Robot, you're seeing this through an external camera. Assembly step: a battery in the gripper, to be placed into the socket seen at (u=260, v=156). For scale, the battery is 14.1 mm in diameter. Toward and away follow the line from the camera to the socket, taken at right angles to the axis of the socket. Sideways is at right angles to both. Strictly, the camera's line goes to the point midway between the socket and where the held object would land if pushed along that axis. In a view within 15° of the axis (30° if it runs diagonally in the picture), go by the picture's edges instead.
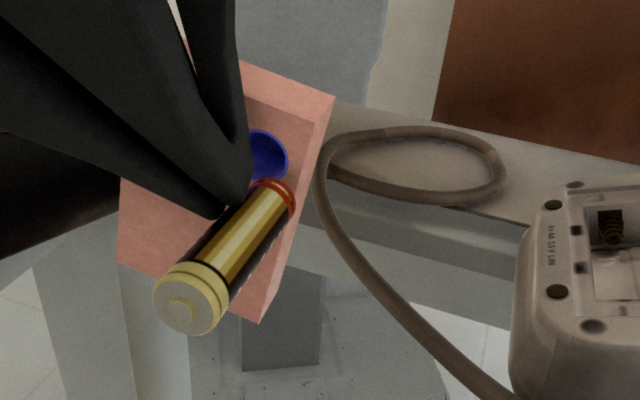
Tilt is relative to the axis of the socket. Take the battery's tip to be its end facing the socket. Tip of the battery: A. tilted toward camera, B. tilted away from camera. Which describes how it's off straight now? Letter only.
B

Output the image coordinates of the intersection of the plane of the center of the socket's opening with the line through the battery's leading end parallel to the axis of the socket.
(288, 176)

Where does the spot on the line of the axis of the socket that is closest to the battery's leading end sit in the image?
(241, 178)

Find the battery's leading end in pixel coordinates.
(271, 200)

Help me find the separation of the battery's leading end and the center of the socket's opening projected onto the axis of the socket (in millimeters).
13.2

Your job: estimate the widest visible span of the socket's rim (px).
54

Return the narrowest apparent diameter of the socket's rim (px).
43

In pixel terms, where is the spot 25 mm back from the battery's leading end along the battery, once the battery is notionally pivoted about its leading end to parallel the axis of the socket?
(232, 254)

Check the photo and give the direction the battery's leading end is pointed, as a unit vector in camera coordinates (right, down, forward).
[0.28, -0.43, 0.86]
